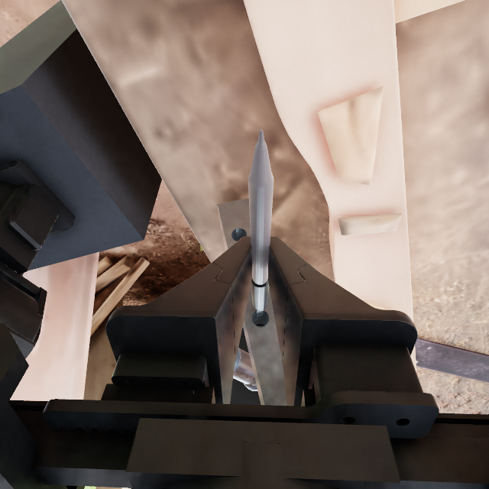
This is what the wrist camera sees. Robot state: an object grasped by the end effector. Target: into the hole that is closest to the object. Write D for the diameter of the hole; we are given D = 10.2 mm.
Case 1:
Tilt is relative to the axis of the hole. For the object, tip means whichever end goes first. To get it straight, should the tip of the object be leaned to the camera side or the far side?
Lean it 3° to the camera side.

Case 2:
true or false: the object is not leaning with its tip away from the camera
false

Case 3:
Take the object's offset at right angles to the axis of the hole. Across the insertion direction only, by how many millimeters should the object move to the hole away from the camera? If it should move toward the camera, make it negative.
-5.7 mm

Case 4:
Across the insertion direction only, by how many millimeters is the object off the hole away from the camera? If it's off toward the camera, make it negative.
+5.7 mm

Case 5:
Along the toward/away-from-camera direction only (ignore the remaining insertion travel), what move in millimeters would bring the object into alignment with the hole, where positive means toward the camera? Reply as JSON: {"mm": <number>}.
{"mm": 5.7}
